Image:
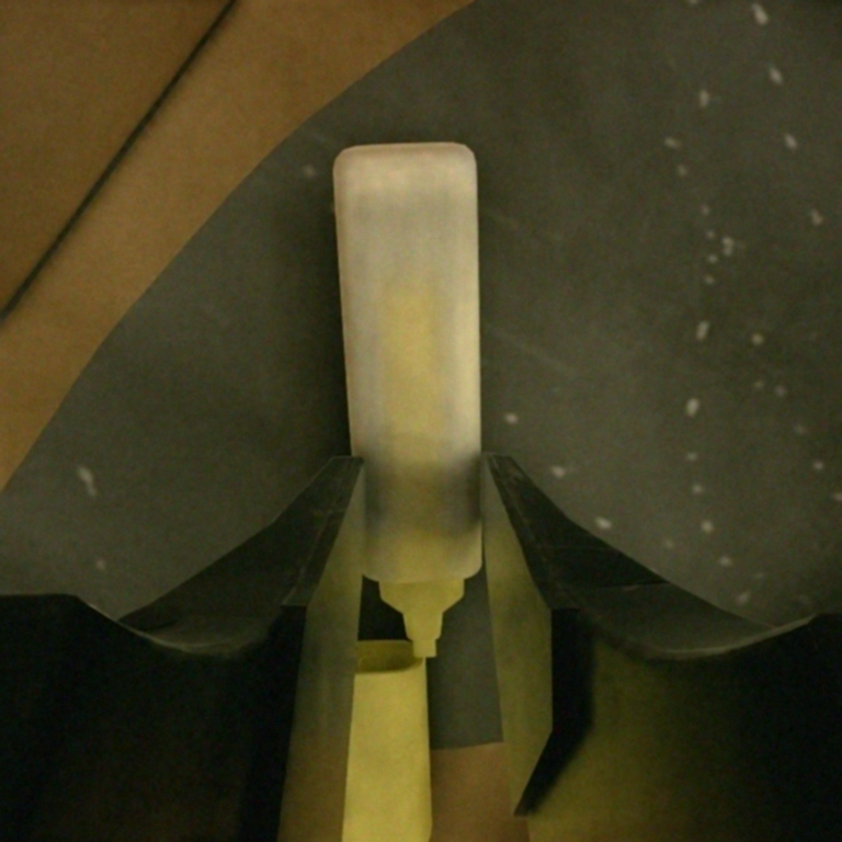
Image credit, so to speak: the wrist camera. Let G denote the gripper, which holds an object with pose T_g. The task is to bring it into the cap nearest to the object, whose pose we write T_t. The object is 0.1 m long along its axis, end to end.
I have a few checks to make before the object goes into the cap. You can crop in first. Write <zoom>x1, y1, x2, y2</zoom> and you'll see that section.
<zoom>240, 410, 560, 730</zoom>
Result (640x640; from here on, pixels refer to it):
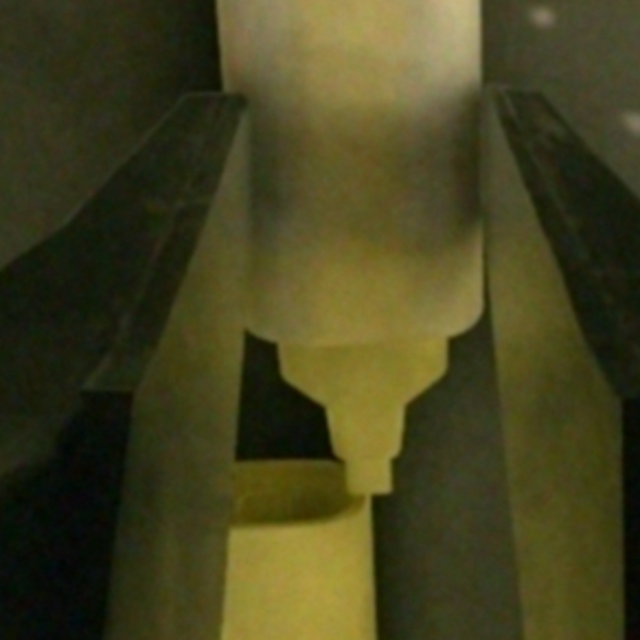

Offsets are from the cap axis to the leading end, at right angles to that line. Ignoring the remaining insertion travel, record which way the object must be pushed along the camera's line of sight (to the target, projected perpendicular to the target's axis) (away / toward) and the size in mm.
Away, 3.7 mm

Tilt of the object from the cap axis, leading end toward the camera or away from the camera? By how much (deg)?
away, 13 degrees

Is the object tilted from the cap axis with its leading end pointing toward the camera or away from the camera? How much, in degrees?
away, 13 degrees

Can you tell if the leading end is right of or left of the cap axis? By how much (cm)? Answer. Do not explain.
right, 1.17 cm

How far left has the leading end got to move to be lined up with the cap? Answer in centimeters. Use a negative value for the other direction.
1.17

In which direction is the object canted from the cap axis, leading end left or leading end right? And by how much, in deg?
0 degrees

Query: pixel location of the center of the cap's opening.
[256, 493]

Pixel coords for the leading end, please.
[369, 490]

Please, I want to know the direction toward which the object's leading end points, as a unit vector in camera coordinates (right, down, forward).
[0.03, 0.92, 0.39]

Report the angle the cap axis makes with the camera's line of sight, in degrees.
64 degrees

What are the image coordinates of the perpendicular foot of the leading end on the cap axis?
[256, 481]

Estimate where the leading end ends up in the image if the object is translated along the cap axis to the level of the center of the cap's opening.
[369, 501]
